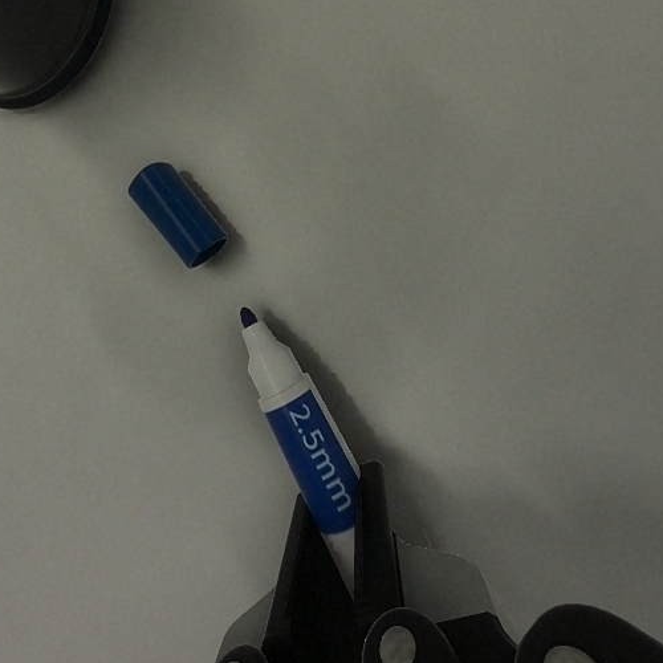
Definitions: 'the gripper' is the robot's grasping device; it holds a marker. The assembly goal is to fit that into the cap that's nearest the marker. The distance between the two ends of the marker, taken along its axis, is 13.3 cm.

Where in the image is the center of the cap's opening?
[209, 252]
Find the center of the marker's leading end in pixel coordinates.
[242, 307]
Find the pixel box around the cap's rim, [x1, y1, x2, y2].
[191, 238, 226, 267]
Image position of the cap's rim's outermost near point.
[206, 248]
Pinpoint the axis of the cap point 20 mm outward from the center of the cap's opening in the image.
[249, 303]
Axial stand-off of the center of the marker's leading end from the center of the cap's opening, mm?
19 mm
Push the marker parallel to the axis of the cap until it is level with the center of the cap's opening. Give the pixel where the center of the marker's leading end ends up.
[203, 257]
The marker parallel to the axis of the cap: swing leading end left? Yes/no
Yes
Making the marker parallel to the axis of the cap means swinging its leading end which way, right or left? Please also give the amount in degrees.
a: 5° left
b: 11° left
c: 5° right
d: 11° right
b
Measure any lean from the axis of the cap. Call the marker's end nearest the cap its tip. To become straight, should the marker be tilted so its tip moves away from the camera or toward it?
It should be tilted so its tip moves toward the camera.
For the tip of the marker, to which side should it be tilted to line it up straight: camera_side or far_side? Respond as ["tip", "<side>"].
["tip", "camera_side"]
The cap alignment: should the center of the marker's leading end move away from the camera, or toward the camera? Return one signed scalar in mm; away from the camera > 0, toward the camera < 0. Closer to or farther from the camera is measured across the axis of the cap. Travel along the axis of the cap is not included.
1
